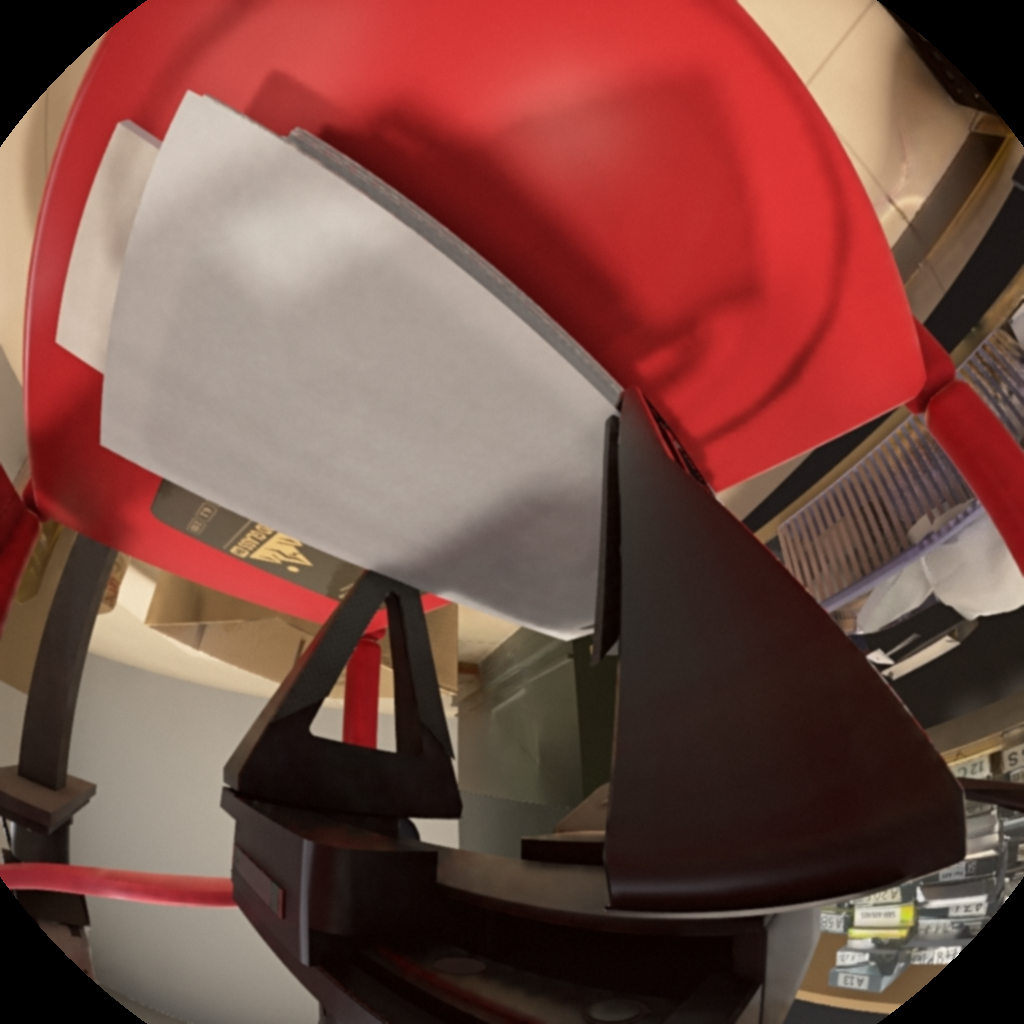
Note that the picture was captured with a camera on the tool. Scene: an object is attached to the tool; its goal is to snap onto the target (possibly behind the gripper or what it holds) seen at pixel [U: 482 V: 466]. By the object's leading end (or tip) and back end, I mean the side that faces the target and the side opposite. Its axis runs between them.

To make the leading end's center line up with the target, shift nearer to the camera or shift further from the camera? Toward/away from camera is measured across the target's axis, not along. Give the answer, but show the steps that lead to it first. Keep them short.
Leading end at (484, 521), target at (482, 466)
Gap along the axis ≈ 23.9 mm
Pushed straight on, it lands at (485, 446)
Its miss has a component of 20.4 px nearer to the camera
Scale that way ≈ 2.39 px/mm
Offset = 20.4 / 2.39 = 8.5 mm
Final answer: Further
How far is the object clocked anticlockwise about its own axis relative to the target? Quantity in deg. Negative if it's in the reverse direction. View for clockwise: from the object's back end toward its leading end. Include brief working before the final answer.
Across its leading end, its midline runs from (122, 317) to (653, 611)
Matched to the target, that would run from (121, 324) to (658, 610)
So it's rolled about 1° clockwise
Final answer: -1
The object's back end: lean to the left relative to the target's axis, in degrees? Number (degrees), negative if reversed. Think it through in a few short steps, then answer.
Leading end at (484, 521)
10 mm back along its center line: (483, 559)
If it were straight, that would be at (484, 559)
The difference has a component of 0.5 px to the left
At about 4.49 px/mm, that's 0.5 / 4.49 = 0.1 mm
Its back end leans asin(0.1 / 10) = 1° that way, so its leading end points to the right
Final answer: 1
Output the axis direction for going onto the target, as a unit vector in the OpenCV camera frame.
[-0.03, -0.83, 0.56]
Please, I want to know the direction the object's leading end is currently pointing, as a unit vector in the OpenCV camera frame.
[-0.02, -0.83, 0.56]
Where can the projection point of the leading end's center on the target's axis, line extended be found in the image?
(481, 539)
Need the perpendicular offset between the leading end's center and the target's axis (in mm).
8.6 mm
